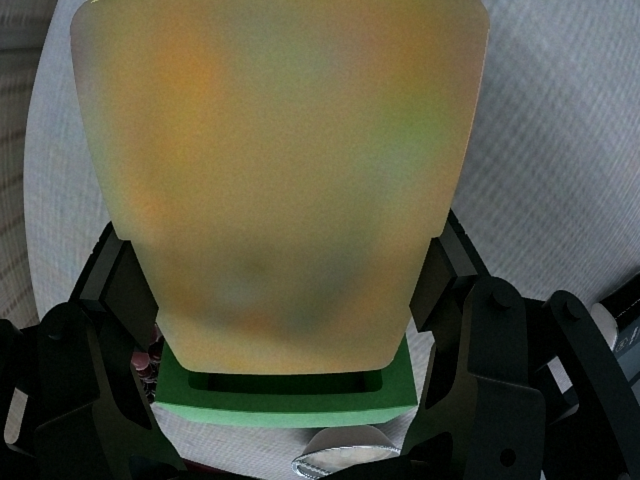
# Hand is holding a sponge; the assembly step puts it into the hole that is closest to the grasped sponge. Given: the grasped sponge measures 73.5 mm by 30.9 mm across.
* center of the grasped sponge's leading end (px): [285, 340]
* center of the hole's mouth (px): [285, 354]
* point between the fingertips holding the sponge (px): [278, 208]
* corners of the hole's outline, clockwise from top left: [198, 313], [373, 316], [383, 390], [187, 388]
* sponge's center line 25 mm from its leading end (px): [282, 295]
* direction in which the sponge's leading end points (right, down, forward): [-0.04, 0.79, 0.61]
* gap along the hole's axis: 11 mm
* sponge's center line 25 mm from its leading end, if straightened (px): [284, 308]
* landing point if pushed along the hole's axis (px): [285, 350]

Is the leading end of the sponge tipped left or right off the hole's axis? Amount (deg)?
1 deg right

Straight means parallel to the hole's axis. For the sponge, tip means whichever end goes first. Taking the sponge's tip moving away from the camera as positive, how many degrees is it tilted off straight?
-11°

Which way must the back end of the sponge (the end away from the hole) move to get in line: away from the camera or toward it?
Toward it

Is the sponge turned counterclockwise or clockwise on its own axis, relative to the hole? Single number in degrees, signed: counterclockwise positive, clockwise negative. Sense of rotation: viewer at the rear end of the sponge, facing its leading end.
1

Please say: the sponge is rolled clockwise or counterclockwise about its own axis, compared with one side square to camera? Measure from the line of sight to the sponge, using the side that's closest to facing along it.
clockwise

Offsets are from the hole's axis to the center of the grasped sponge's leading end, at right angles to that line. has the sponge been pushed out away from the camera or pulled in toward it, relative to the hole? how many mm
pushed out away from the camera, 2 mm

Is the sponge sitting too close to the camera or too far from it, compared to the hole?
Too far
